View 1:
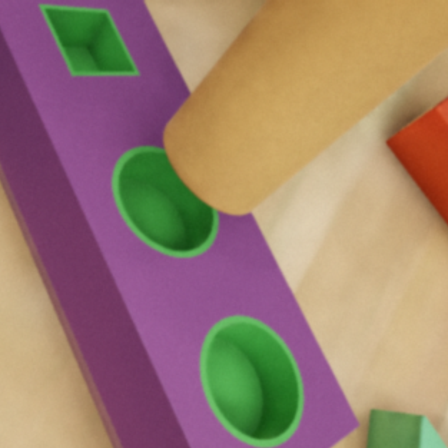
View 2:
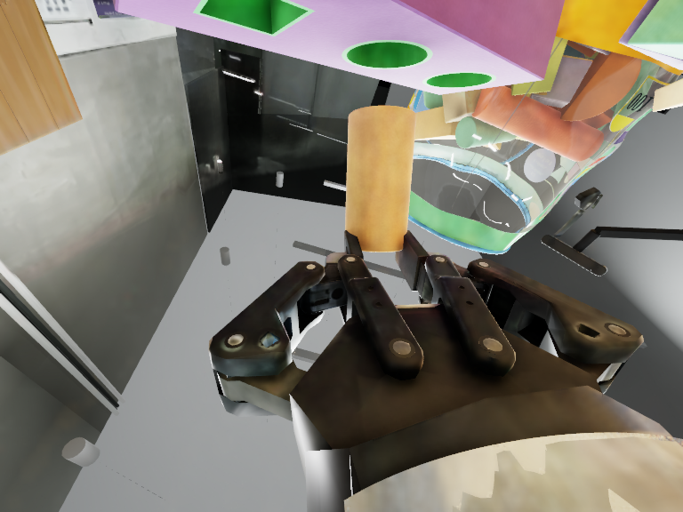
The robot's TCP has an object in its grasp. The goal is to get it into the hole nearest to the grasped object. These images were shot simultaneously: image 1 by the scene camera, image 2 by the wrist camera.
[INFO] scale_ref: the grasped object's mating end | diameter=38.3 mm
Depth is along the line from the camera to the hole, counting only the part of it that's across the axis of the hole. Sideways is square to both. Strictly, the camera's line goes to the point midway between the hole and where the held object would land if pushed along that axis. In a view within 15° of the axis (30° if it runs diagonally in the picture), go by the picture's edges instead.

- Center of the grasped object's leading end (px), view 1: (210, 166)
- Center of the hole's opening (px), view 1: (168, 200)
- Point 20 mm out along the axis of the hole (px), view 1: (200, 168)
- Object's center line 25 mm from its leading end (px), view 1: (269, 107)
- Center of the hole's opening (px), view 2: (386, 56)
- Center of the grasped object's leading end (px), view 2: (382, 115)
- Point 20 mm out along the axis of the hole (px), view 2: (383, 101)
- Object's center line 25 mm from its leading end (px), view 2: (379, 162)
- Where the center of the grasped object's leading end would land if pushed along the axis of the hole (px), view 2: (386, 59)
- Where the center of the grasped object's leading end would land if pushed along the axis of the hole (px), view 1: (165, 208)
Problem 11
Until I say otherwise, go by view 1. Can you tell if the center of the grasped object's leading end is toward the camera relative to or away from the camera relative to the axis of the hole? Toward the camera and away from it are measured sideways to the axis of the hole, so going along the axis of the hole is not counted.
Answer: Toward
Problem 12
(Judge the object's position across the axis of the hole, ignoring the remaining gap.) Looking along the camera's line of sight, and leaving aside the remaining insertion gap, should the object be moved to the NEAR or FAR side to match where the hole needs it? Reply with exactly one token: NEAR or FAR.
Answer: FAR
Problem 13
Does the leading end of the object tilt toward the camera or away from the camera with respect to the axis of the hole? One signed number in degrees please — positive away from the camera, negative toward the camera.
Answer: -8
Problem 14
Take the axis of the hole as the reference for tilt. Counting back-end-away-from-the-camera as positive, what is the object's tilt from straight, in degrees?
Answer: 8 degrees
